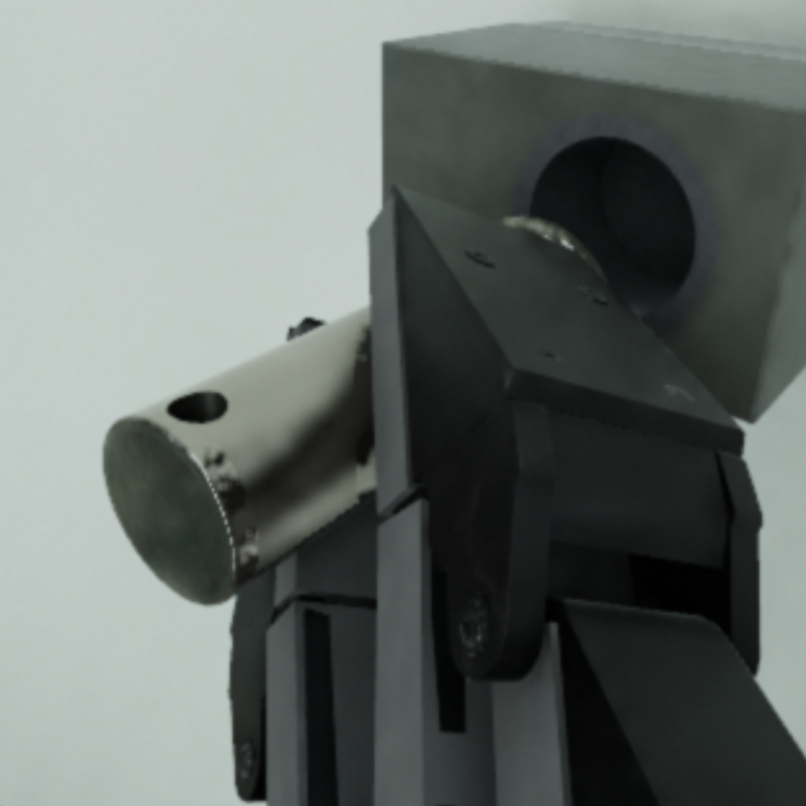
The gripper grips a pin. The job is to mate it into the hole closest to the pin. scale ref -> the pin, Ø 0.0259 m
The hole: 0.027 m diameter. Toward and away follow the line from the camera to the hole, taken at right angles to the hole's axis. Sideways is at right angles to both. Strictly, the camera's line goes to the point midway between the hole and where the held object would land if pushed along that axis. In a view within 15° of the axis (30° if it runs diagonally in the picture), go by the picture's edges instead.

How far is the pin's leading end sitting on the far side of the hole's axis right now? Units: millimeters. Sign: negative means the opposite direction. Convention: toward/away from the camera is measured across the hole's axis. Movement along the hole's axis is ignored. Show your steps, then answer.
Leading end at (538, 301), hole at (607, 230)
Gap along the axis ≈ 10.2 mm
Pushed straight in, it lands at (574, 281)
Its miss has a component of 53.0 px away from the camera
Scale that way ≈ 5.65 px/mm
Offset = 53.0 / 5.65 = 9.4 mm
So: +9.4
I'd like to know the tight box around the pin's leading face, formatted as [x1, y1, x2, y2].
[467, 214, 618, 384]
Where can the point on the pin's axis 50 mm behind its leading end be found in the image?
(281, 448)
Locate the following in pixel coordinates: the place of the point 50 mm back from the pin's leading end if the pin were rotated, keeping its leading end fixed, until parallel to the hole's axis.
(281, 448)
